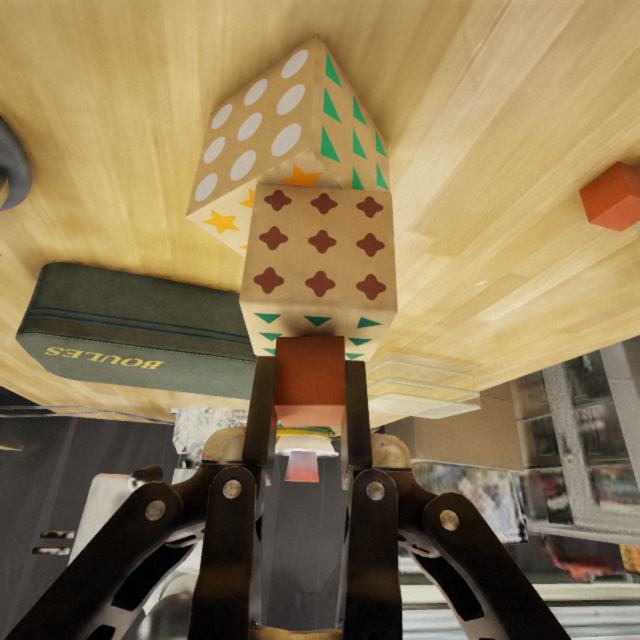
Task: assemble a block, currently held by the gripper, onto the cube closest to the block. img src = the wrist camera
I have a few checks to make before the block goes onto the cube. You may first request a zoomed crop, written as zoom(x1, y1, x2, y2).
zoom(160, 240, 430, 510)
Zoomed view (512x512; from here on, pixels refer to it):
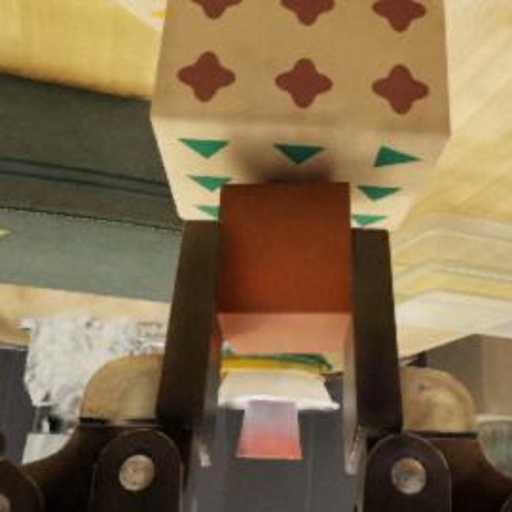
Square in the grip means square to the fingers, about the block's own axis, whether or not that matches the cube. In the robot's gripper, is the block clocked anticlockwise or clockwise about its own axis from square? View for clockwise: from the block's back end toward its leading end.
anticlockwise
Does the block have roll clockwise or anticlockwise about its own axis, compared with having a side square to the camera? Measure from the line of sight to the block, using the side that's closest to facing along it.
anticlockwise
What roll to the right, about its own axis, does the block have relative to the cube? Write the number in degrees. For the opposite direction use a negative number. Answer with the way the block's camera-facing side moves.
-8
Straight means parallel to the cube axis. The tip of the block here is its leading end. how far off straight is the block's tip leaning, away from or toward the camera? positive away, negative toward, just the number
+6°
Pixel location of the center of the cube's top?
(294, 187)
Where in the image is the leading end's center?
(290, 211)
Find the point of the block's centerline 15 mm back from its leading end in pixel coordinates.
(288, 281)
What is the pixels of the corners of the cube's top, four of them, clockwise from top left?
(148, 120), (452, 140), (397, 234), (178, 220)
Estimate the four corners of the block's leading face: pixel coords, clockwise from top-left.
(220, 183), (350, 180), (352, 236), (240, 238)
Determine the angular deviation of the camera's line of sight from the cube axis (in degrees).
68
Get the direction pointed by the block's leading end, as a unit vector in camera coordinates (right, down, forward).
[0.02, -0.86, 0.51]
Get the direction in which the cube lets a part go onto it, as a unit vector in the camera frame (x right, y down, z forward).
[0.04, -0.91, 0.42]
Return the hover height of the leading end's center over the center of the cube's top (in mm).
6
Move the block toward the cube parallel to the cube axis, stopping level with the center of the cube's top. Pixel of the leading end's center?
(292, 184)
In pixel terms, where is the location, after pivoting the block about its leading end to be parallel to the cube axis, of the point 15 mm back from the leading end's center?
(286, 284)
